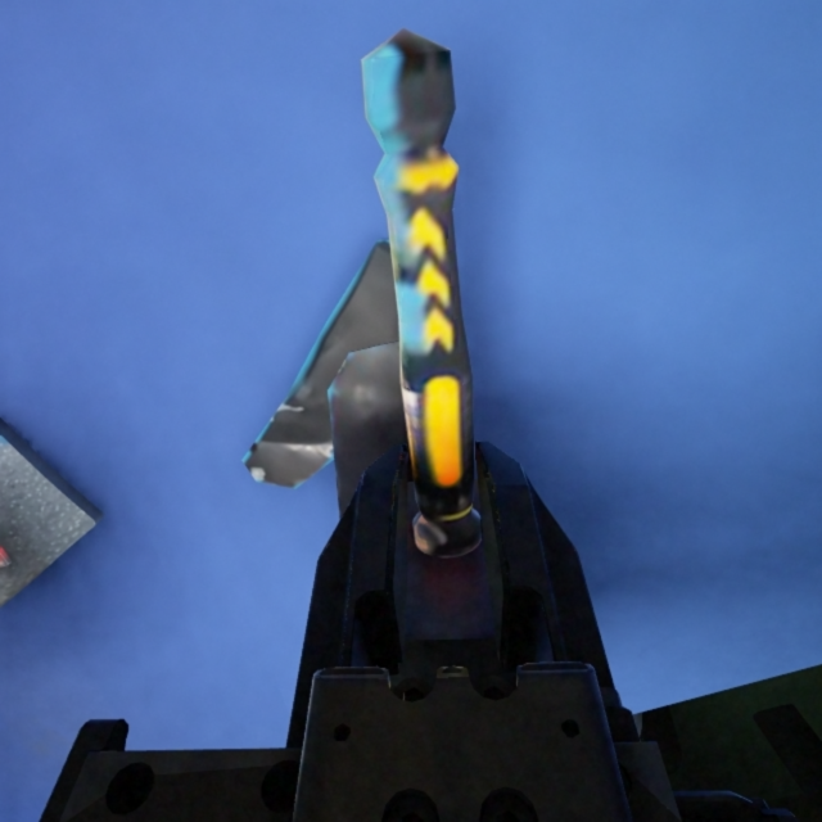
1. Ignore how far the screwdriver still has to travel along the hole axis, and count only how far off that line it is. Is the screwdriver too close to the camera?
Yes.
